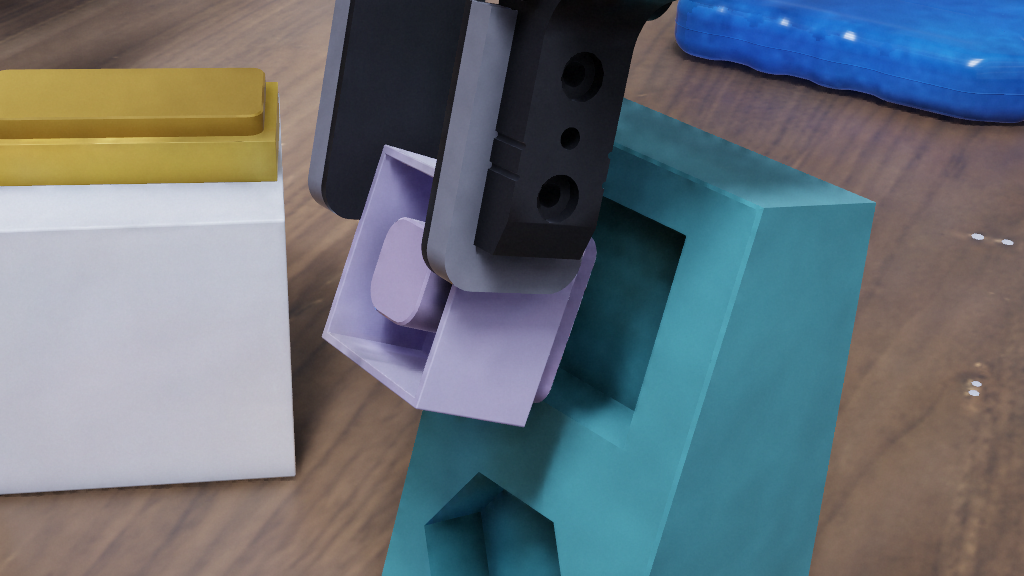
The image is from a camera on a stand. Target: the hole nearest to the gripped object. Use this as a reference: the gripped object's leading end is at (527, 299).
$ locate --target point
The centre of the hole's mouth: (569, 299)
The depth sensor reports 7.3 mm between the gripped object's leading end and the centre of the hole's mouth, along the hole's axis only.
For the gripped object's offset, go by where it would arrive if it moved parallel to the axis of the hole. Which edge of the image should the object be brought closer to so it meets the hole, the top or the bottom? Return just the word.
bottom
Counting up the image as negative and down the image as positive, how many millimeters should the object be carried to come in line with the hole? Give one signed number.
+0.6 mm
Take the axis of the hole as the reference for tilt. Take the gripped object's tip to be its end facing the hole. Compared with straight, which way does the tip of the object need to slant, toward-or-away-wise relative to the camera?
Away from the camera
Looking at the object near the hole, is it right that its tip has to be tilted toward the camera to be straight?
No
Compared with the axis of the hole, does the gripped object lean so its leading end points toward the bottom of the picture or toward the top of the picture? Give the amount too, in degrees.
15.5 degrees down
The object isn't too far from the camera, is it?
Yes, it is.
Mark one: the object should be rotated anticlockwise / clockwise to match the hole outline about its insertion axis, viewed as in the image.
clockwise
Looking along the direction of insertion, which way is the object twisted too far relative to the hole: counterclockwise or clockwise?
counterclockwise
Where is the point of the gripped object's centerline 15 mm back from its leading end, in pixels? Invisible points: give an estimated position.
(448, 281)
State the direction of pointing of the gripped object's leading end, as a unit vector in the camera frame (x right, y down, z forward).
[0.79, 0.19, 0.58]
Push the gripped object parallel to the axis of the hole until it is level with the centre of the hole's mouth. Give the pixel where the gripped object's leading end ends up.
(558, 296)
